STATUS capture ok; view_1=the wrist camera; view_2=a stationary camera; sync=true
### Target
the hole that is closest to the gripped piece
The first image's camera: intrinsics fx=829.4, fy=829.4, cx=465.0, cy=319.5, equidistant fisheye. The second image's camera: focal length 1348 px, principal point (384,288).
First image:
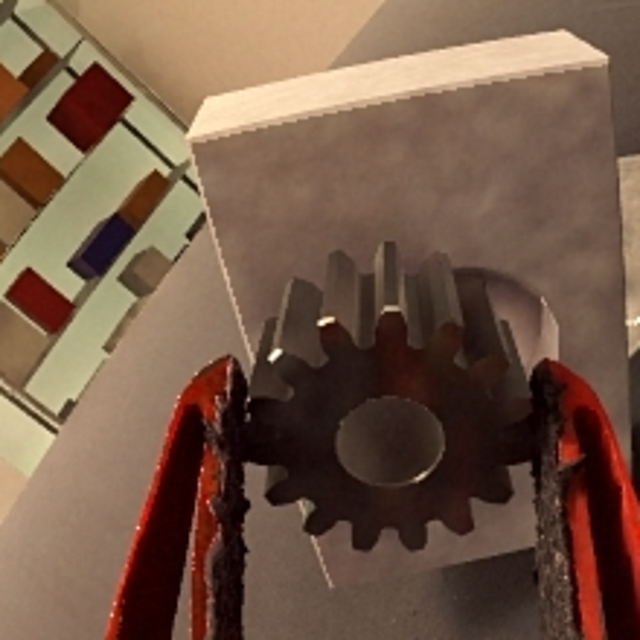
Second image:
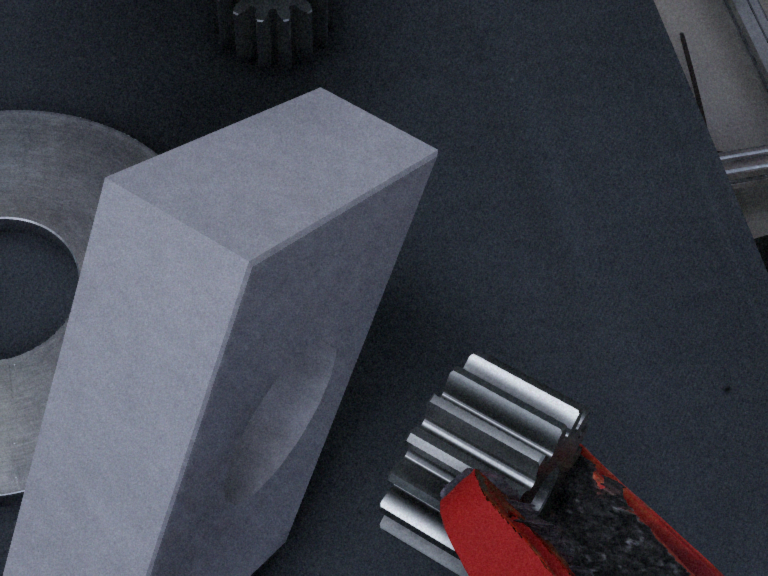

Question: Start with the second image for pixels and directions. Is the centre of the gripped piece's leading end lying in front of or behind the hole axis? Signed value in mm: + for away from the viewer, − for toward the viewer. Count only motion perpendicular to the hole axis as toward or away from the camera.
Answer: -28.7

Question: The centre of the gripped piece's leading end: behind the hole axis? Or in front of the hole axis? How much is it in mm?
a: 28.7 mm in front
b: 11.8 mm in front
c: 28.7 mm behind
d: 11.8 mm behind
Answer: a

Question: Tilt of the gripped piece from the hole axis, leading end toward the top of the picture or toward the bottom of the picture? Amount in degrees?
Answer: down, 1°

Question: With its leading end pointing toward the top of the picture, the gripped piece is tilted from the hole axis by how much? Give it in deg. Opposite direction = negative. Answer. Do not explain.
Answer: -1

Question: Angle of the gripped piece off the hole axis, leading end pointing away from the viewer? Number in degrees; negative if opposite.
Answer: +5

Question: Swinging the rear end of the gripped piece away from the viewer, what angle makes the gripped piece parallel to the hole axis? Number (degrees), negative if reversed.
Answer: +5
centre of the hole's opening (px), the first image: (461,358)
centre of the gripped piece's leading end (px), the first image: (386,359)
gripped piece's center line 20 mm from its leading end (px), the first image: (389,424)
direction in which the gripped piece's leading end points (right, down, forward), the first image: [-0.10, -0.44, 0.89]
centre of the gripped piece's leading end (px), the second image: (434,441)
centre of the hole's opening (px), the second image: (282,420)
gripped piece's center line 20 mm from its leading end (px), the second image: (518,489)
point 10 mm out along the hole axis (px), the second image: (317,442)
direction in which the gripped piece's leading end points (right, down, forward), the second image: [-0.83, -0.44, 0.33]
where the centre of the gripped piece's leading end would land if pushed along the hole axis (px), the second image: (282,350)
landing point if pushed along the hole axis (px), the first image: (371,263)
